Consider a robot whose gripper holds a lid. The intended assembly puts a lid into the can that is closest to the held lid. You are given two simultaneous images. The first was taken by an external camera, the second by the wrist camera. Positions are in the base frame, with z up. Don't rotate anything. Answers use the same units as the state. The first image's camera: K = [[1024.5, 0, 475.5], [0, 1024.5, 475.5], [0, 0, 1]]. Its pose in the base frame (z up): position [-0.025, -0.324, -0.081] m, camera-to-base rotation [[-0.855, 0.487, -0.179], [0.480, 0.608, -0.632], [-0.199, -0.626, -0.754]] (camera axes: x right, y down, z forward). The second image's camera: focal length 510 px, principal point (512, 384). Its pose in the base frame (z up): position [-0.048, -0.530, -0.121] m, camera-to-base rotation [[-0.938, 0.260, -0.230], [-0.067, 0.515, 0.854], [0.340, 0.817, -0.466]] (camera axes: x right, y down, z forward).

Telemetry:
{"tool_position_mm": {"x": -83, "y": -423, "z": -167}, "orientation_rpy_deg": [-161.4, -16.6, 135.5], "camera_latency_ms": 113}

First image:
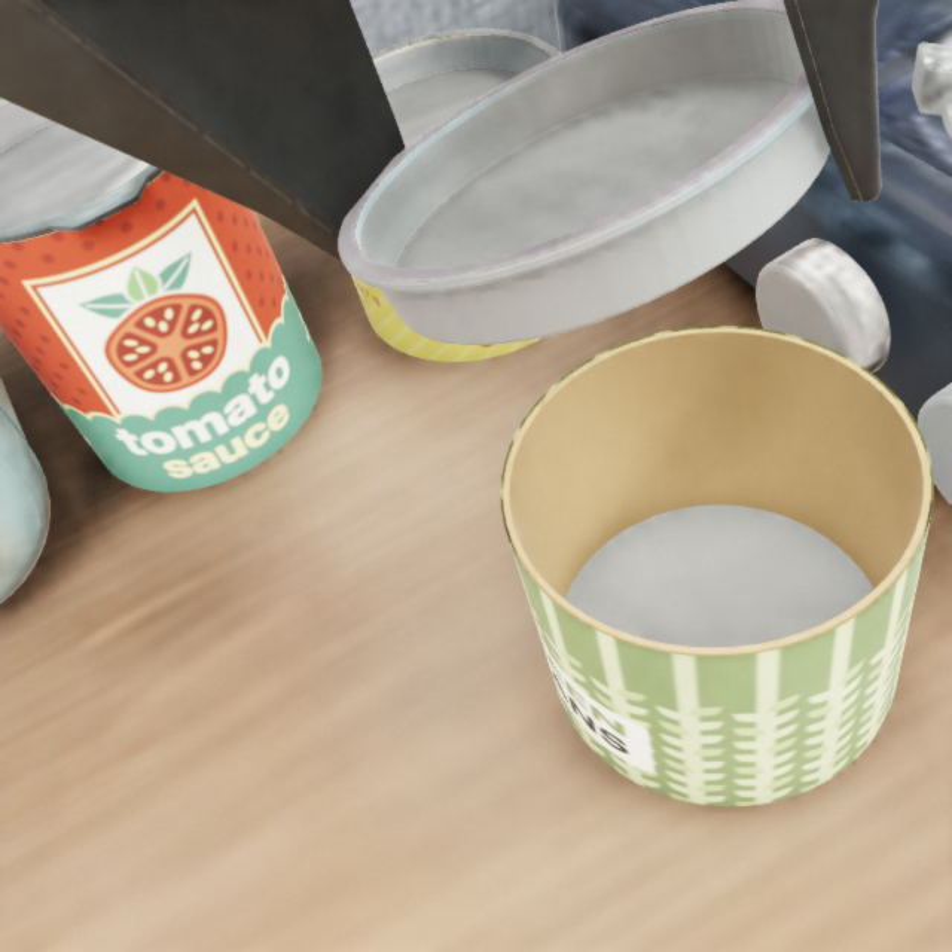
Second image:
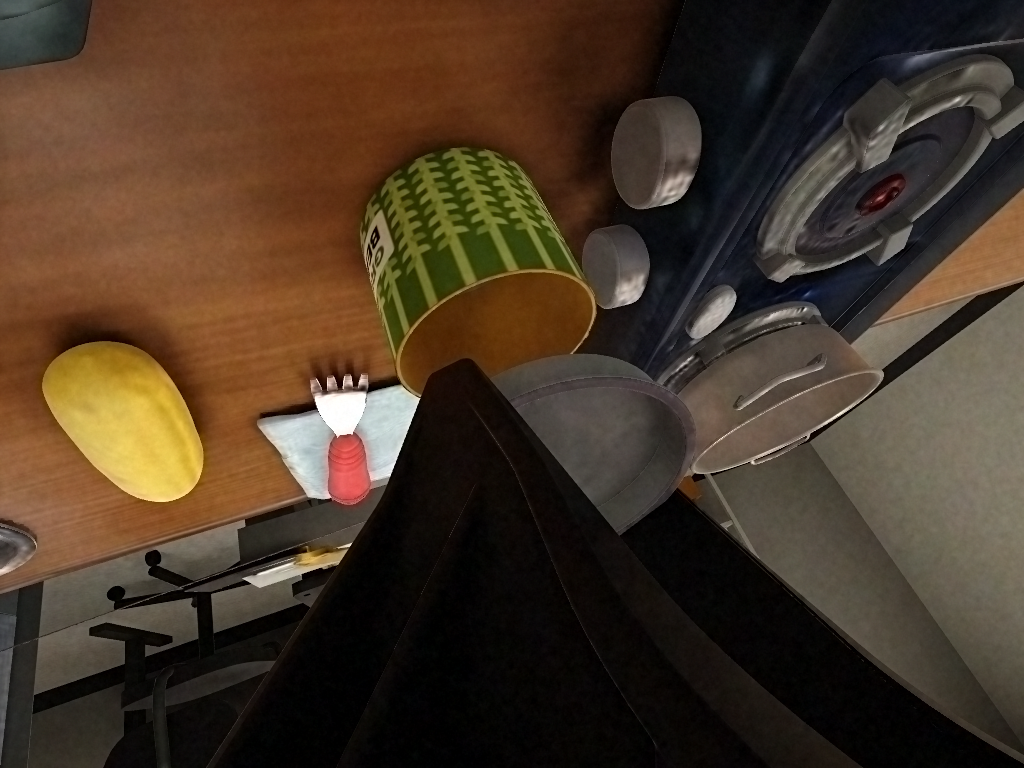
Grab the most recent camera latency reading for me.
113 ms
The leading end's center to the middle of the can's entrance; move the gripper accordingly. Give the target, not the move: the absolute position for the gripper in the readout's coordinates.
{"x": -87, "y": -408, "z": -209}
